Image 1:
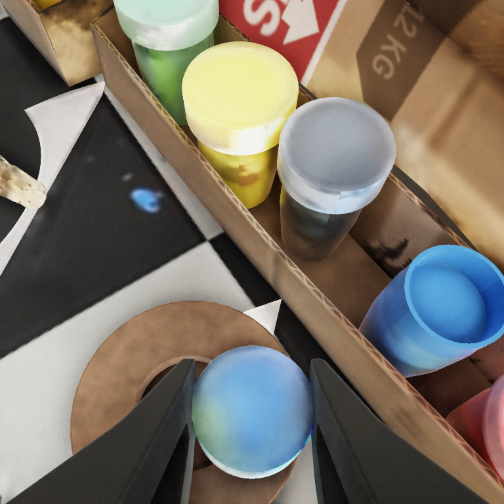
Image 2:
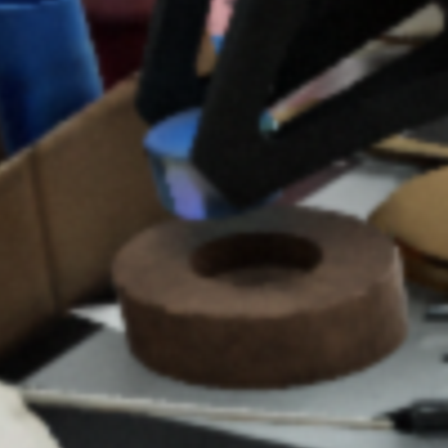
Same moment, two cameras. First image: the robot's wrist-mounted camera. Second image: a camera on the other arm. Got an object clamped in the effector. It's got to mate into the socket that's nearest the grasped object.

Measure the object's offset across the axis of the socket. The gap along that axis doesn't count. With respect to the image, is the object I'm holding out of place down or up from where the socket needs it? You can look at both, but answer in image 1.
down
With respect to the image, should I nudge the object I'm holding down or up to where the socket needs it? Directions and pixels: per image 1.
up
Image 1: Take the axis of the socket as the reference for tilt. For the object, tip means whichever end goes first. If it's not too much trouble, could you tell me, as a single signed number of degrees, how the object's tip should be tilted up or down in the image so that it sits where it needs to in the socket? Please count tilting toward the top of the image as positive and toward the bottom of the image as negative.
+6°
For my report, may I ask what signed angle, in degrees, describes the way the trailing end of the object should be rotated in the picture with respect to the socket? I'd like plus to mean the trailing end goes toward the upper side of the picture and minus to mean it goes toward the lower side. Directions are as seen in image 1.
-6°
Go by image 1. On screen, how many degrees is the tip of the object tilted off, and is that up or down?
6°, down
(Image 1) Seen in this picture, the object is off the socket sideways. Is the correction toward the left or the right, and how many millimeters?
Toward the left, 16.8 mm
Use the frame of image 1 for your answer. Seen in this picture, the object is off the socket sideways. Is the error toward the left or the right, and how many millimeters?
Toward the right, 16.8 mm
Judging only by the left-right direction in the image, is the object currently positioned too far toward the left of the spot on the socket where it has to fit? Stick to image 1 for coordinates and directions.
No
